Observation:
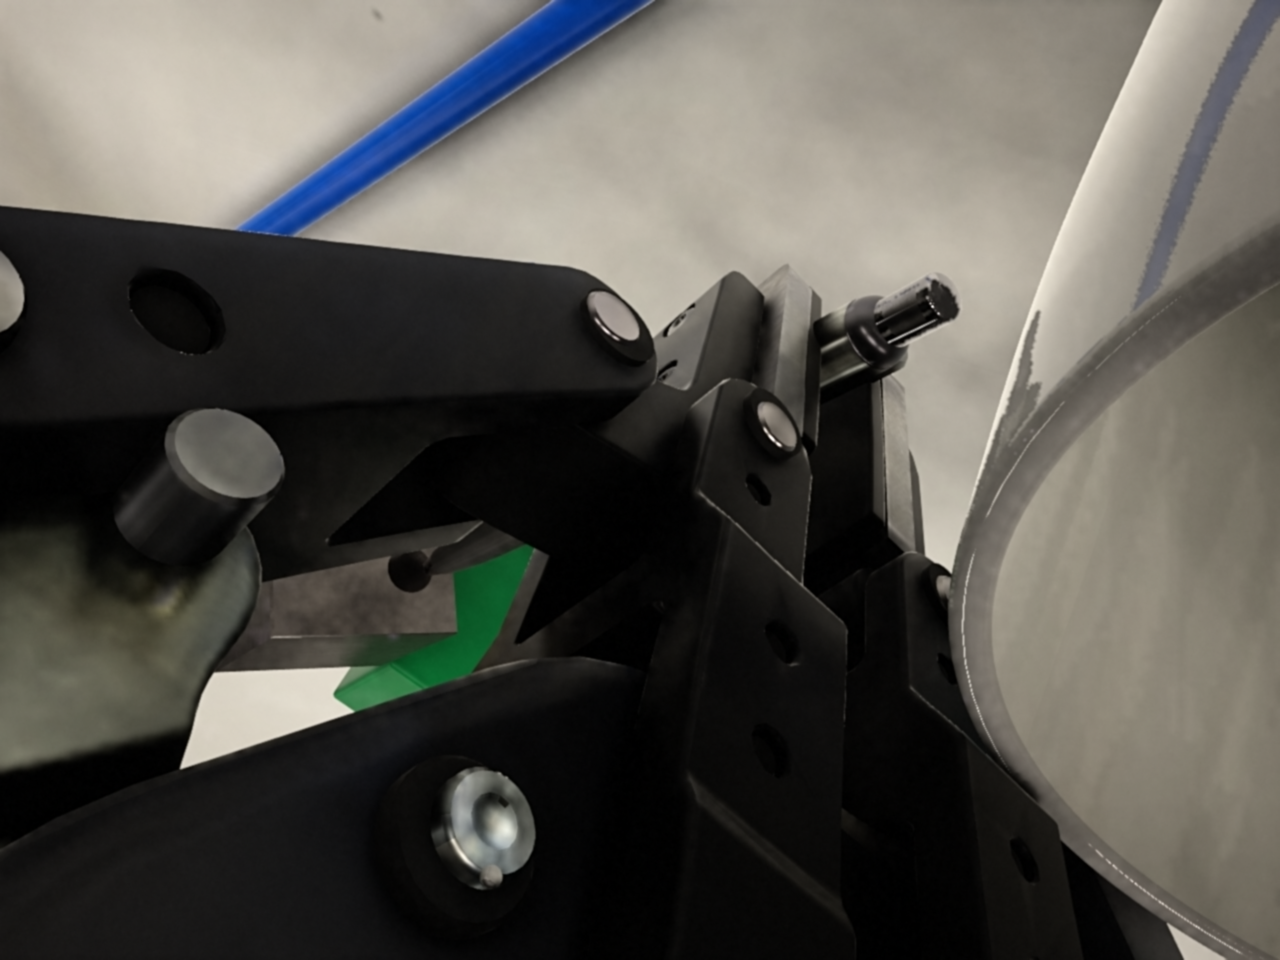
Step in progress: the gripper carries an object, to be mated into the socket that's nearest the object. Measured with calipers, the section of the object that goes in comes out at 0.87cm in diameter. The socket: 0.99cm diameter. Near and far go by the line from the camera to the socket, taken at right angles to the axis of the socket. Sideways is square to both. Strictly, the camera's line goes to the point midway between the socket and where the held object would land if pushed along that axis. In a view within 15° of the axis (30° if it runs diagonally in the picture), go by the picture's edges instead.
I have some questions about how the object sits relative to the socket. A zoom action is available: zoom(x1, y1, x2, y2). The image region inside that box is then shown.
zoom(380, 510, 520, 650)
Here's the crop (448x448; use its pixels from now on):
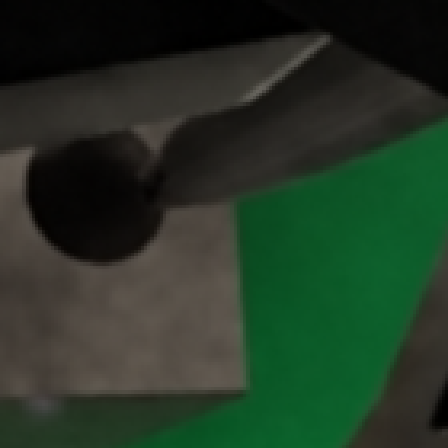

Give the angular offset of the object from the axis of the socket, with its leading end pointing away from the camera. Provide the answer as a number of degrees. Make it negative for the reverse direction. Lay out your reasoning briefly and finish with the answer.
If it were straight, the object would be seen about 27° from end-on
It's seen about 26° from end-on
Its tail end leans 27 - 26 = 1° nearer to the camera, so its leading end points further from the camera
Answer: 1

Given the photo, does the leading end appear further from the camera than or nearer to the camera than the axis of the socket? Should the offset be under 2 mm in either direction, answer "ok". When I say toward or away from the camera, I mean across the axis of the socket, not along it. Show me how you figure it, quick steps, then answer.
Leading end at (158, 186), socket at (96, 190)
Gap along the axis ≈ 6.8 mm
Pushed straight in, it lands at (116, 209)
Its miss has a component of 7.3 px further from the camera
Scale that way ≈ 14.02 px/mm
Offset = 7.3 / 14.02 = 0.5 mm
Answer: ok

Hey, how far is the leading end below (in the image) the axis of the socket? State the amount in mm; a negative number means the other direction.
1.7

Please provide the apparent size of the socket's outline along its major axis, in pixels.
151 px

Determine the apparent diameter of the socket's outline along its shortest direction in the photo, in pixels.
138 px

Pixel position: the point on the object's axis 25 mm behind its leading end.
(330, 94)

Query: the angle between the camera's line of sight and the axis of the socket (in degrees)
26°

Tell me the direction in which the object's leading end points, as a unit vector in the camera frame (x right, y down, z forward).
[-0.56, 0.28, 0.78]

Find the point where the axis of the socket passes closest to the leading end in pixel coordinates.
(138, 166)
